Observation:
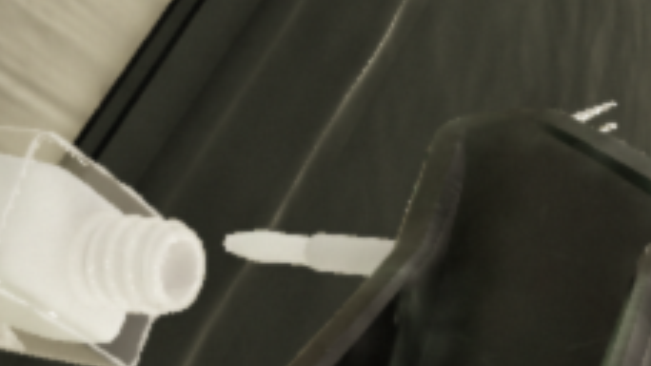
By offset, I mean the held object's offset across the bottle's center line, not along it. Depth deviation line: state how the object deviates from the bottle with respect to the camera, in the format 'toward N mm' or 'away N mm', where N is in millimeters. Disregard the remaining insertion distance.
away 2 mm

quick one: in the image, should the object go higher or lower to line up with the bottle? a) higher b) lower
b
